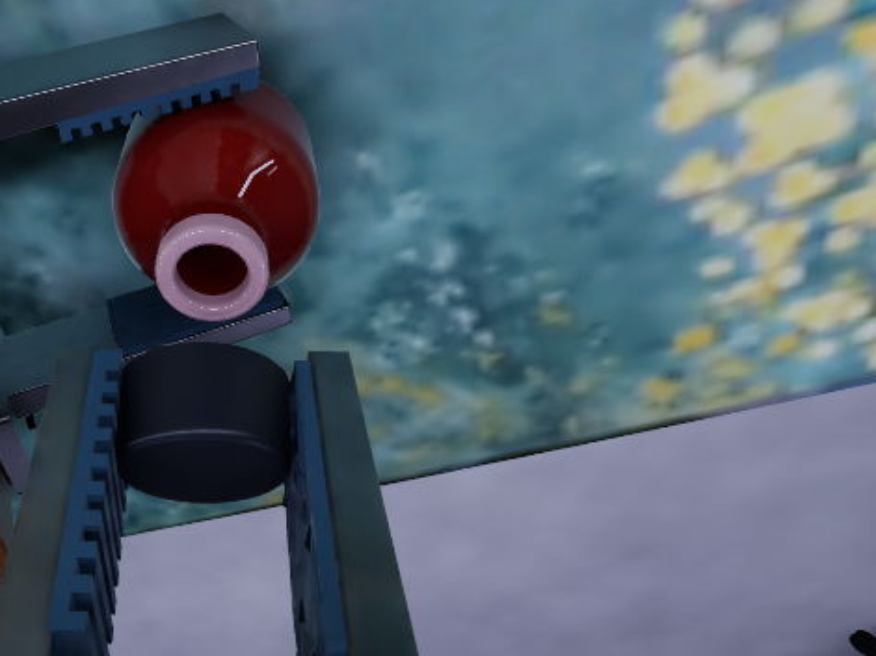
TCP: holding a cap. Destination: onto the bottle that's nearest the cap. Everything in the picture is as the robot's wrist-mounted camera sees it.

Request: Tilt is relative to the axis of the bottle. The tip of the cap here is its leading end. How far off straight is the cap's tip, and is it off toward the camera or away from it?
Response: 17°, toward the camera

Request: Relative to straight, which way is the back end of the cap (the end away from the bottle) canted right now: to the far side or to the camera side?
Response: Far side

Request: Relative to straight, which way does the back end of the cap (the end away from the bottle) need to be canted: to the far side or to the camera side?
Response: Camera side

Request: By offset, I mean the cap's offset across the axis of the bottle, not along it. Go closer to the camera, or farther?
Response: Farther.

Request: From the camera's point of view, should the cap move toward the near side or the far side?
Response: Toward the far side.

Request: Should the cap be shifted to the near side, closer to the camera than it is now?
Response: No
